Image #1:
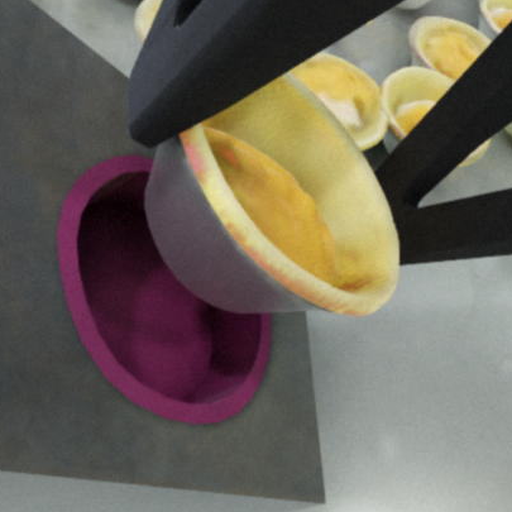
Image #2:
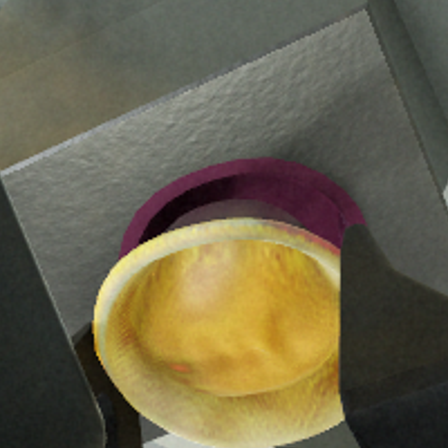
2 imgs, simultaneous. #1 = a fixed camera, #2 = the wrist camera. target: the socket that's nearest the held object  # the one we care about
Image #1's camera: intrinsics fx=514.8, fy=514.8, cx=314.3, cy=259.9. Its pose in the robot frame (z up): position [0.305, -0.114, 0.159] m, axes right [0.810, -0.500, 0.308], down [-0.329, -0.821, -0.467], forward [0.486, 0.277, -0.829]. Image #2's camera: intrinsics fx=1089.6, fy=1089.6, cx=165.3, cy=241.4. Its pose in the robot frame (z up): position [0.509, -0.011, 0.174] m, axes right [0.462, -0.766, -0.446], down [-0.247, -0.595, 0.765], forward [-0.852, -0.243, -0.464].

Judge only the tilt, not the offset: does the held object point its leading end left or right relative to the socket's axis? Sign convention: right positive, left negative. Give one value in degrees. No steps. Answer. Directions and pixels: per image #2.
6

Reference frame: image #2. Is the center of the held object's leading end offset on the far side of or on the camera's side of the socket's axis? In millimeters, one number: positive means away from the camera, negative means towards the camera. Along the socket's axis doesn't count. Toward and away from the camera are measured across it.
-6.4

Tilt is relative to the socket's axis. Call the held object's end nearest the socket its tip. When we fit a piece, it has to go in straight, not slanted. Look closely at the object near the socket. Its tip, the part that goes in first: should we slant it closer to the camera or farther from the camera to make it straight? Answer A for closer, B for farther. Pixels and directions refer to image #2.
A

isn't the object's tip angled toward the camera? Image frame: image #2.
no

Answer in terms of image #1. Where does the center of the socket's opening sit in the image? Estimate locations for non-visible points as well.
[183, 281]

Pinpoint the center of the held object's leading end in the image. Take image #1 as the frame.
[211, 238]

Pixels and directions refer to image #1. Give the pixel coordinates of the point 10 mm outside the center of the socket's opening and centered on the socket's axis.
[223, 261]

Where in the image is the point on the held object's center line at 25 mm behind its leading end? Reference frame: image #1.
[311, 163]

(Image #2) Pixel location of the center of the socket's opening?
[244, 268]

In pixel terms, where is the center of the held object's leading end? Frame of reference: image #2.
[237, 265]

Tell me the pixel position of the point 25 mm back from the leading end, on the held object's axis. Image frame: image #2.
[239, 351]

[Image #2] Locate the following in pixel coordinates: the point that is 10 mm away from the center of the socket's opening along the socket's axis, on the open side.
[251, 299]

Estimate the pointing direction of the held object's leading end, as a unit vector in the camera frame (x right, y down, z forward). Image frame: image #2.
[0.04, -0.57, 0.82]

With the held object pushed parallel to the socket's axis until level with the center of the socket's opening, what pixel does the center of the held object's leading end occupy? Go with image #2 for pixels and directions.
[232, 244]

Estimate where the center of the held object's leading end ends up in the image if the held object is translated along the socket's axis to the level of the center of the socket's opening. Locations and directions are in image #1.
[186, 252]
